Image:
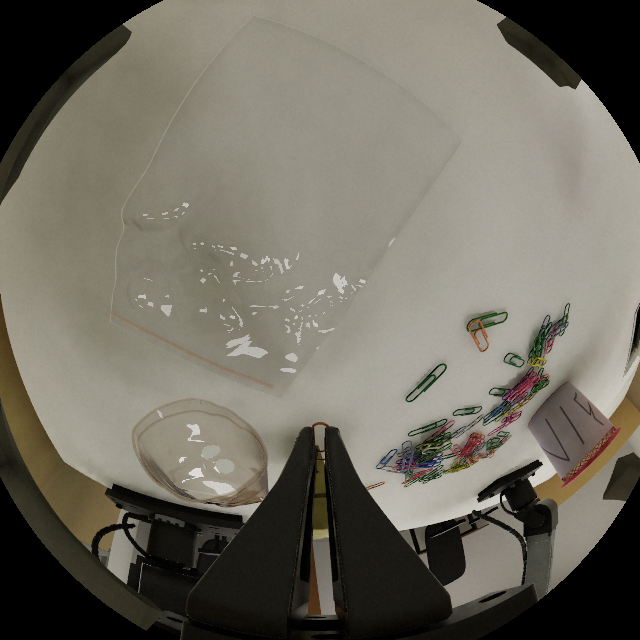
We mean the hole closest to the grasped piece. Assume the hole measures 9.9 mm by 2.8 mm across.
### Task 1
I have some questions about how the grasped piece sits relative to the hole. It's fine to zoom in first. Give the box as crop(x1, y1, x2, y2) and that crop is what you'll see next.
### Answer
crop(260, 420, 370, 530)
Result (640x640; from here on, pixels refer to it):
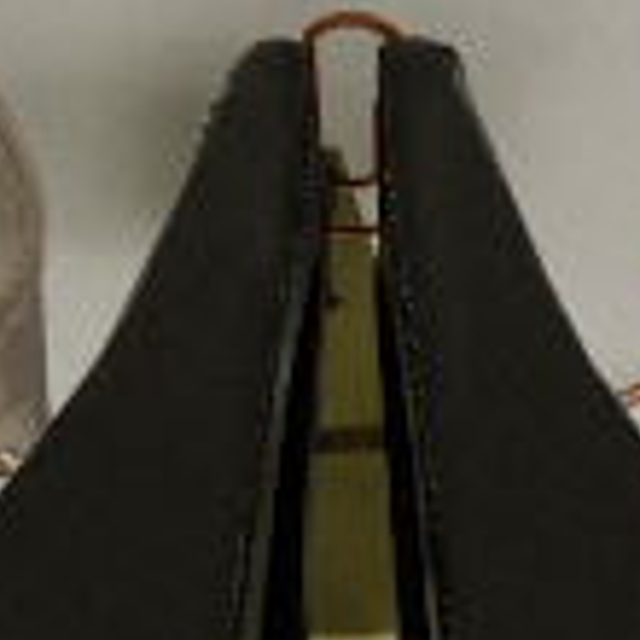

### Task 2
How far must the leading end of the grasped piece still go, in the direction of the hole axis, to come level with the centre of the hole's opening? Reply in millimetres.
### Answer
34 mm

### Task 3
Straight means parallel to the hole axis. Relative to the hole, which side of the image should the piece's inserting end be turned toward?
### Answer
Left

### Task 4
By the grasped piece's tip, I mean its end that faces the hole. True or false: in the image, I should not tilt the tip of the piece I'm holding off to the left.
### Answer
False

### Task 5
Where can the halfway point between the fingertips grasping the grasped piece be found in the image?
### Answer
(346, 93)

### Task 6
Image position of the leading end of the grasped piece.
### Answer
(350, 235)

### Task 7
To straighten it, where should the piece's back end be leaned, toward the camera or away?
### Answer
It should be leaned away from the camera.

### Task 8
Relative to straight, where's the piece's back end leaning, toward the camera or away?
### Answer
It's leaning toward the camera.

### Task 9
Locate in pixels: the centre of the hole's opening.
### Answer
(335, 440)

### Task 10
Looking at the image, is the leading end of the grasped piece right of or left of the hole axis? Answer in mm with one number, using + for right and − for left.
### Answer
-4

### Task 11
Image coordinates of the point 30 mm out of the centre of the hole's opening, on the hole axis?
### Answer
(373, 318)

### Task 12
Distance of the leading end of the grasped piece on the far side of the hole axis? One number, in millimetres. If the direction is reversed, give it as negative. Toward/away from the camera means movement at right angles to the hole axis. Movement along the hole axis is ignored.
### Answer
5

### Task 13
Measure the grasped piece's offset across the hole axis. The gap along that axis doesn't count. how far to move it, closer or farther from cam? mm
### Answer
closer, 5 mm

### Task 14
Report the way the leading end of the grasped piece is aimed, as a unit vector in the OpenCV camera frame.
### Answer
[0.01, 0.87, 0.49]

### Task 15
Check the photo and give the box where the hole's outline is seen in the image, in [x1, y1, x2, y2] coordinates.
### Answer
[284, 425, 386, 454]

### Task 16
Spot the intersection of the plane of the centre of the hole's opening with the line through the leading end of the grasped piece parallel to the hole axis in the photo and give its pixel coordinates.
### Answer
(313, 386)

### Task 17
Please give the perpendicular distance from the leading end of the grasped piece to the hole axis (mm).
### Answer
6 mm
